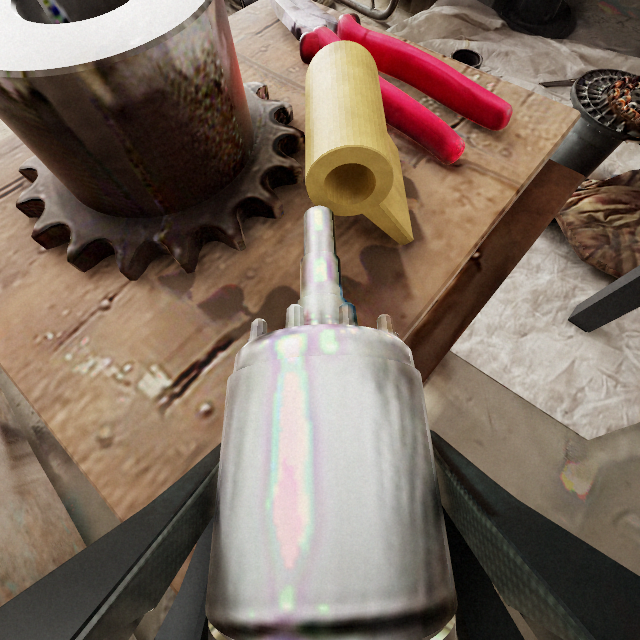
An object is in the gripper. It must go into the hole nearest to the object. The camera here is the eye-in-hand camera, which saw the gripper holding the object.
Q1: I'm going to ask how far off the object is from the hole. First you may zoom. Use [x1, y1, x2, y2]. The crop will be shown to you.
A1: [190, 70, 510, 390]
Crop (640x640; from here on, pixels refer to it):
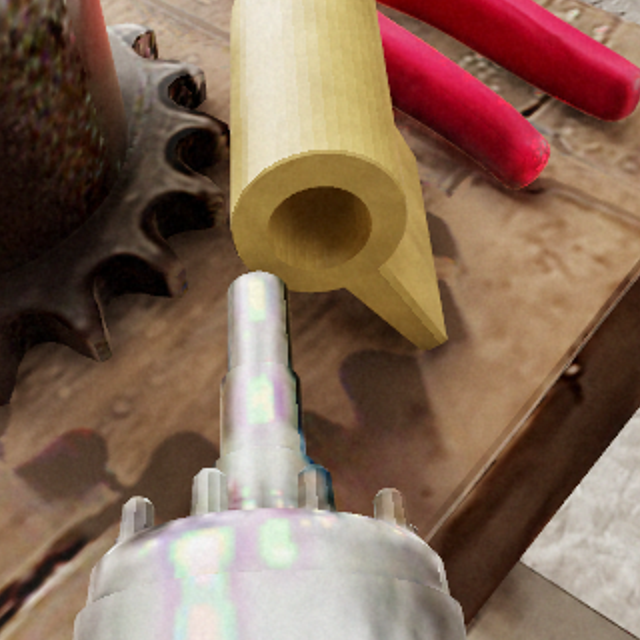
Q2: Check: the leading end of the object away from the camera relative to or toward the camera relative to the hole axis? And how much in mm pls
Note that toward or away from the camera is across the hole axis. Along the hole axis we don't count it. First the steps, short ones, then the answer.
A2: Leading end at (258,290), hole at (318,231)
Gap along the axis ≈ 9.8 mm
Pushed straight in, it lands at (257,251)
Its miss has a component of 14.9 px away from the camera
Scale that way ≈ 4.13 px/mm
Offset = 14.9 / 4.13 = 3.6 mm
=> away, 3.6 mm
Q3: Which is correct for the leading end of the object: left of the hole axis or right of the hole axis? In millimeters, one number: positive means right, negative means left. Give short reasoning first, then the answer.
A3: Leading end at (258,290), hole at (318,231)
Gap along the axis ≈ 9.8 mm
Pushed straight in, it lands at (257,251)
Its miss has a component of 62.7 px left
Scale that way ≈ 5.32 px/mm
Offset = 62.7 / 5.32 = 11.8 mm
=> -11.8
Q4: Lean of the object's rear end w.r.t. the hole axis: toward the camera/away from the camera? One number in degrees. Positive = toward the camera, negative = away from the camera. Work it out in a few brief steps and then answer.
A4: If it were straight, the object would be seen about 48° from end-on
It's seen about 47° from end-on
Its rear end leans 48 - 47 = 1° toward the camera, so its leading end points away from the camera
=> 1
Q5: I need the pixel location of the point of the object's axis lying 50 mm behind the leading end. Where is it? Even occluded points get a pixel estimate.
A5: (266,543)
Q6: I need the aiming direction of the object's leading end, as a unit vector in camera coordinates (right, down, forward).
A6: [-0.03, -0.91, 0.42]
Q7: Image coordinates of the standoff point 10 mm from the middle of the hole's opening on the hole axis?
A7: (322,272)
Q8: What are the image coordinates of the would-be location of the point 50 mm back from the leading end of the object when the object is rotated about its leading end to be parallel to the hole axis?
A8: (264,544)
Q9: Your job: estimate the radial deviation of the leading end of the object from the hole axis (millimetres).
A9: 12.3 mm
